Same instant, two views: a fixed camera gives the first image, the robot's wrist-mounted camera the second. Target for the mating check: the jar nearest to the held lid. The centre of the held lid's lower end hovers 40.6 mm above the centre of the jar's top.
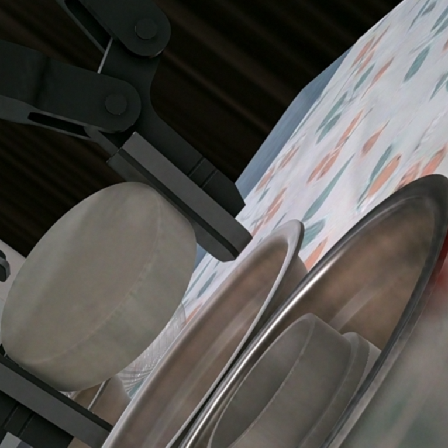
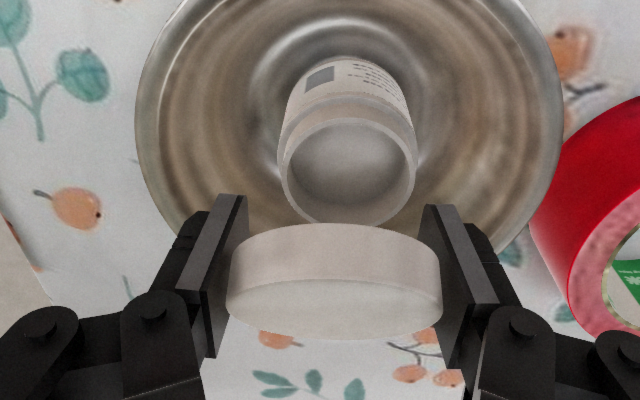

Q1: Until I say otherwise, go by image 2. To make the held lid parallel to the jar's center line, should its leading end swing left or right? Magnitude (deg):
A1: Left, 1°
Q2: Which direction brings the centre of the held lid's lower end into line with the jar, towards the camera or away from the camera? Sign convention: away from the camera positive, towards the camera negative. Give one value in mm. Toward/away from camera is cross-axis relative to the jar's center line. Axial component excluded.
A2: -0.5
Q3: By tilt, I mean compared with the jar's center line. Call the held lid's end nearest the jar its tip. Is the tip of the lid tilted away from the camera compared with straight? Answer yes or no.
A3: no
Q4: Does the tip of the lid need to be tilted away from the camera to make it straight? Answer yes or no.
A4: yes
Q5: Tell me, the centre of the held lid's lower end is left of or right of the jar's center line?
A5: Left
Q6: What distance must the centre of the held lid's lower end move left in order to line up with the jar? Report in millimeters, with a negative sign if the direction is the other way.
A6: -4.0
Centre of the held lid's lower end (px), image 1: (113, 298)
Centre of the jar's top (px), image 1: (259, 385)
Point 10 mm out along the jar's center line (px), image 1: (226, 360)
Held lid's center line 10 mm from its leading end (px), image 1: (84, 274)
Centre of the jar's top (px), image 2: (347, 179)
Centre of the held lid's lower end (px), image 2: (334, 267)
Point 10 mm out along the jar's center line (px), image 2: (348, 196)
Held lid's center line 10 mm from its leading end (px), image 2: (333, 307)
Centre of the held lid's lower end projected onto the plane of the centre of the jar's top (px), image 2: (335, 180)
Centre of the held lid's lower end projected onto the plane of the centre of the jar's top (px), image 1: (250, 398)
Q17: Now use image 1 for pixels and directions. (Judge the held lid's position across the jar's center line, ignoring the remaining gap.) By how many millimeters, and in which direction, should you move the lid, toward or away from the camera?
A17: 1.2 mm away from the camera
